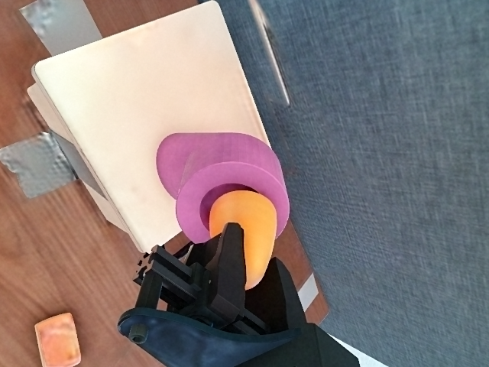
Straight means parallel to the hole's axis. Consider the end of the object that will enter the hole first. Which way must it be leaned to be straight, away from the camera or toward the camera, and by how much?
Away from the camera, 5°

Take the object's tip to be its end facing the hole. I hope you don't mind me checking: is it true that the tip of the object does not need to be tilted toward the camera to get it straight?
Yes

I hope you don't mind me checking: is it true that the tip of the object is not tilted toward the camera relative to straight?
No

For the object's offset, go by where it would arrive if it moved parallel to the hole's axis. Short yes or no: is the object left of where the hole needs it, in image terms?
No

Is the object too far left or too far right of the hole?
right
